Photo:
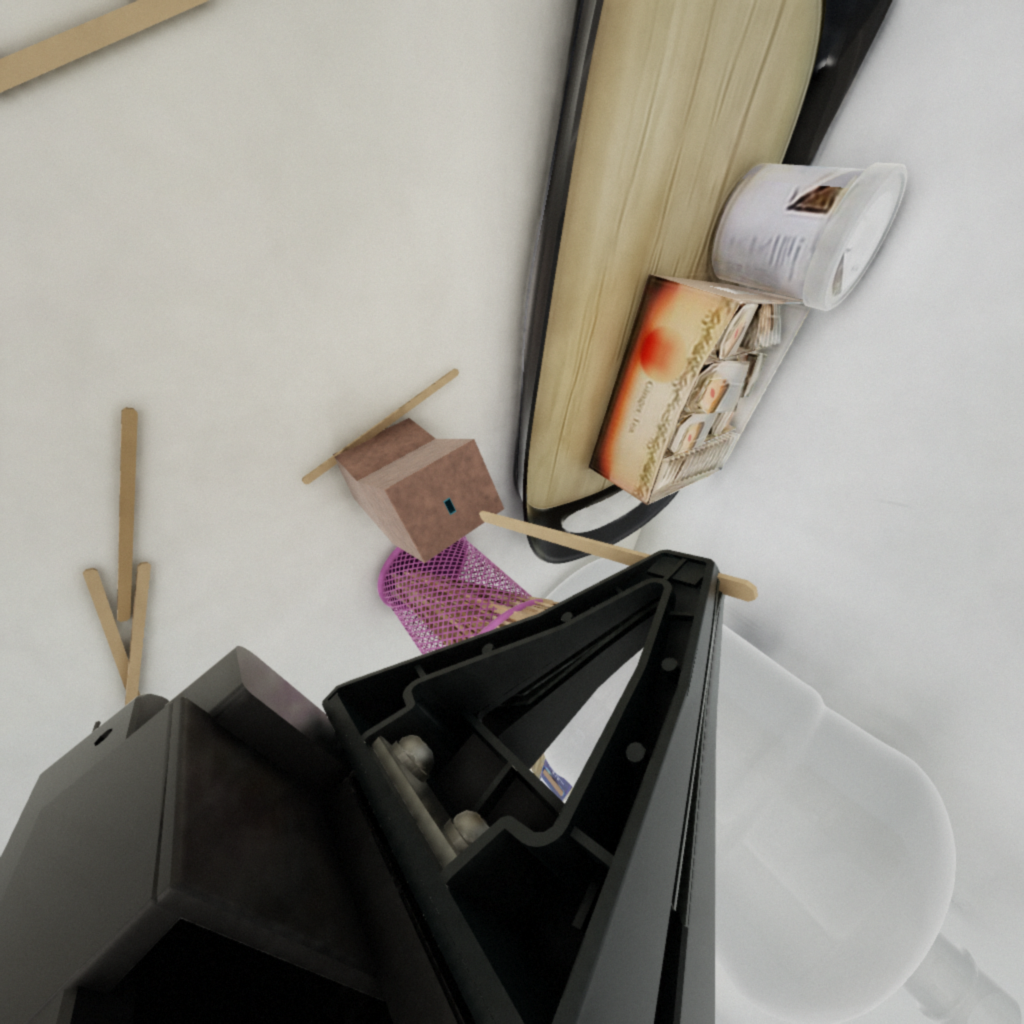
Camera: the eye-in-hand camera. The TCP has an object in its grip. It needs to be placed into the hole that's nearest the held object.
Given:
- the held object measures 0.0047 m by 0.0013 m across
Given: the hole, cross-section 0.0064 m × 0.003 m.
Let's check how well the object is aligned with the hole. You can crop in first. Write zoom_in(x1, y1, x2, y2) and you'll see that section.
zoom_in(410, 440, 540, 570)
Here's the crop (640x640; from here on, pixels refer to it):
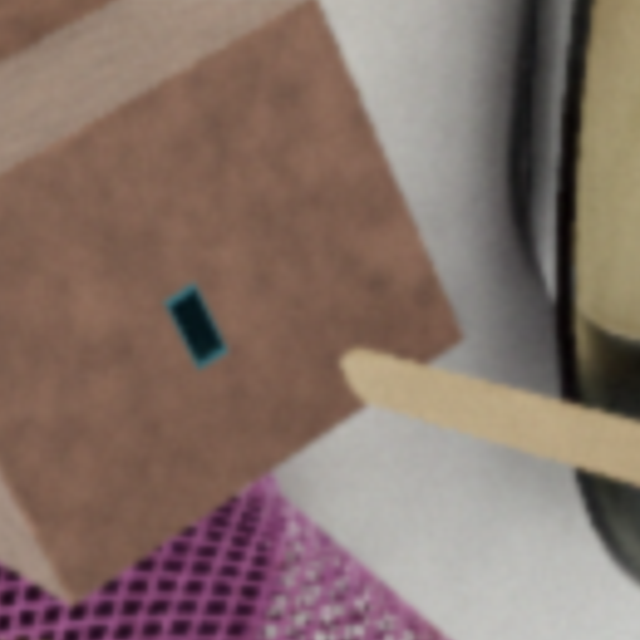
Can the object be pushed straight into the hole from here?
Yes. It's lined up and straight, so push it straight in.
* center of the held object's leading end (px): [352, 372]
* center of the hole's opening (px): [196, 326]
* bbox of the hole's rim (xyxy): [169, 290, 223, 363]
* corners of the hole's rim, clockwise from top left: [169, 305], [195, 290], [223, 347], [197, 363]
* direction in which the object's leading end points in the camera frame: [-0.57, -0.14, 0.81]
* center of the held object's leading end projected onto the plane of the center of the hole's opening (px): [193, 325]
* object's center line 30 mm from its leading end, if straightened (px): [562, 435]
